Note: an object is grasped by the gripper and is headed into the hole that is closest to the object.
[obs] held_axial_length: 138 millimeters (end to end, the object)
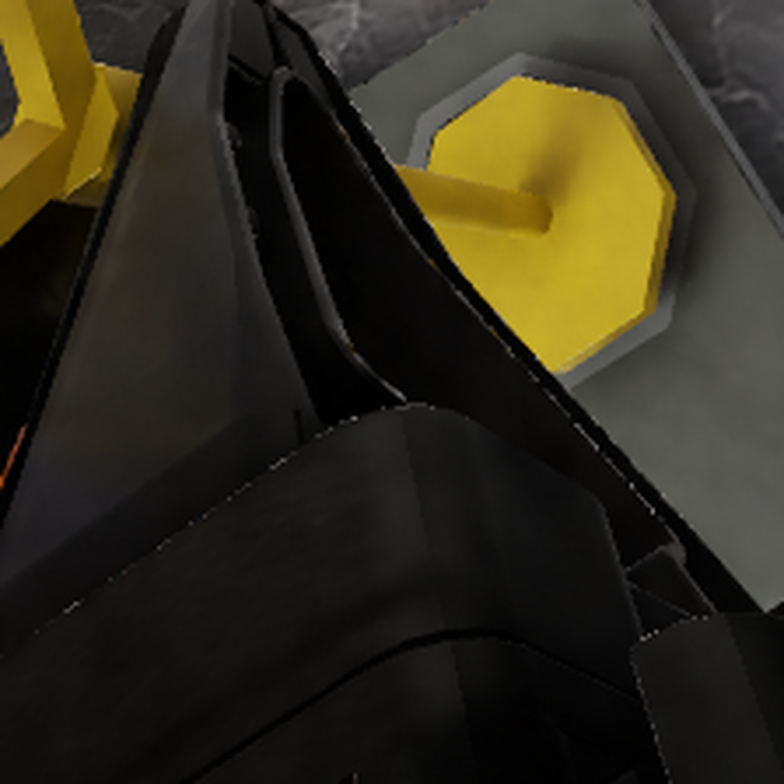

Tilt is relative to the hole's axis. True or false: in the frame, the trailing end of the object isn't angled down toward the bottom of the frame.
False
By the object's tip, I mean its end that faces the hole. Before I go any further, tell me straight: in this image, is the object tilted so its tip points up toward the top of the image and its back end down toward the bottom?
Yes
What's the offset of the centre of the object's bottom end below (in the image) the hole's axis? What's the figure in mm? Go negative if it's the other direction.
0.1
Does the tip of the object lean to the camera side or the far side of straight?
It leans to the camera side, by 7.6°.
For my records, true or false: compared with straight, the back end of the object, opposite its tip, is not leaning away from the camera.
False
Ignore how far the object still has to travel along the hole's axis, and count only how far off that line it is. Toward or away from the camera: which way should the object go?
Away from the camera
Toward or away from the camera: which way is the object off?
Toward the camera
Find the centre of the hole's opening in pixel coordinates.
x=537, y=214
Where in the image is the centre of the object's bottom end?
x=546, y=219
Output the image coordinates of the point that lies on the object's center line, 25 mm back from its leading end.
x=471, y=205
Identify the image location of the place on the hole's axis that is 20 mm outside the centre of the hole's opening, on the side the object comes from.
x=498, y=199
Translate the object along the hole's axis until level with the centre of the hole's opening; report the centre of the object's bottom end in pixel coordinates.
x=555, y=222
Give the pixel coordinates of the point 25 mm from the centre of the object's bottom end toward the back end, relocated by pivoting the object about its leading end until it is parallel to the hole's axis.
x=497, y=199
